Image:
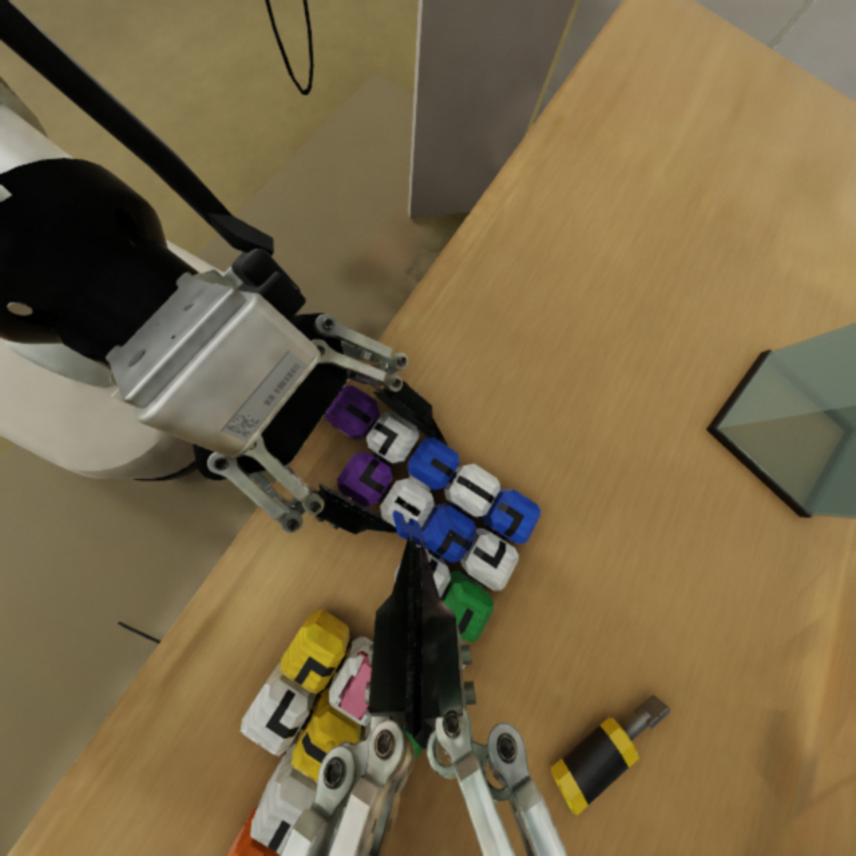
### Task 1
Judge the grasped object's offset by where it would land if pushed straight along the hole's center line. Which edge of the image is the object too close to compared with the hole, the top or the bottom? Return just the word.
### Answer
bottom

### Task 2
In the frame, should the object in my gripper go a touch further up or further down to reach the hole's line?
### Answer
up

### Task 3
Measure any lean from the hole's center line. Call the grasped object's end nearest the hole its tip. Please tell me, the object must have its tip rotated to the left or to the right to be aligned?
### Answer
To the right.

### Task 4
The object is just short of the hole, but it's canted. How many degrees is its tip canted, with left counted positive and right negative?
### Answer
+8°

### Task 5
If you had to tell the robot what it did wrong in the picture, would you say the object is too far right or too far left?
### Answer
I'd say it's too far left.

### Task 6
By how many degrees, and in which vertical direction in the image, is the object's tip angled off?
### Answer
23° up

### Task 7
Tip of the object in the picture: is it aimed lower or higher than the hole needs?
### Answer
higher
